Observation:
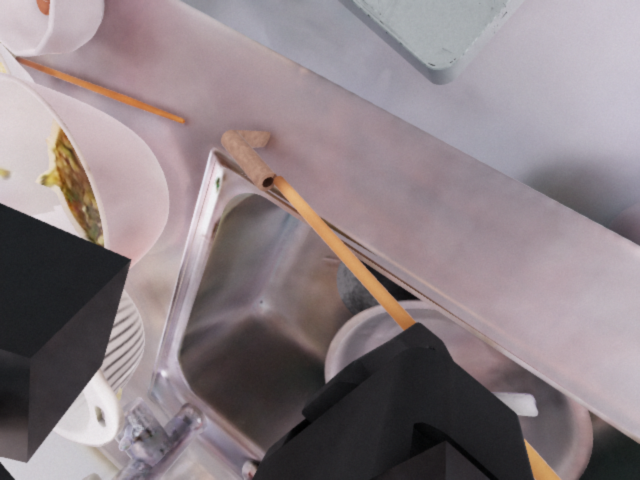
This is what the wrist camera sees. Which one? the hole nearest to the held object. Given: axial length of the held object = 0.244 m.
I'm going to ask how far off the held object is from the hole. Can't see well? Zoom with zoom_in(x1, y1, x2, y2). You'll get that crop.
zoom_in(220, 140, 320, 240)
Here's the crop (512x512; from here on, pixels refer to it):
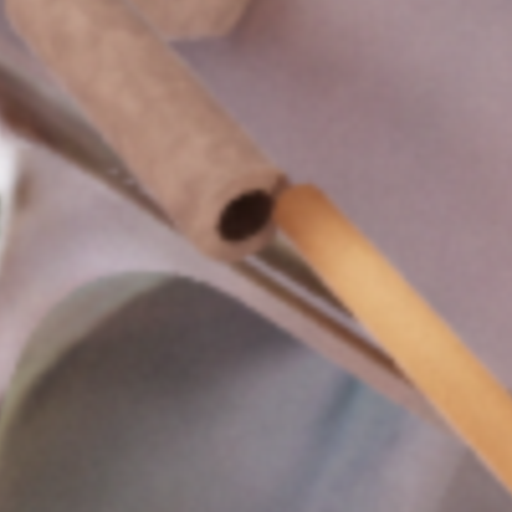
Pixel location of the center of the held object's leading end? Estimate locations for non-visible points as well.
[292, 201]
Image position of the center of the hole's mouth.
[245, 216]
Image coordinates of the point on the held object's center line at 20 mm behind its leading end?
[389, 308]
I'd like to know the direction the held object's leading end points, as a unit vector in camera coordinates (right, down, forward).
[-0.61, -0.69, 0.38]
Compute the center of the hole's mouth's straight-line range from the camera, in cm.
17.9 cm
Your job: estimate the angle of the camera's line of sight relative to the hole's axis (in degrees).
52
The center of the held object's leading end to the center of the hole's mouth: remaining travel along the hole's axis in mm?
1.7 mm
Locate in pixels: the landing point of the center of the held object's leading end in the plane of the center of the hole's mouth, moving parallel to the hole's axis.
[285, 192]
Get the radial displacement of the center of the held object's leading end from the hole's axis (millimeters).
5.7
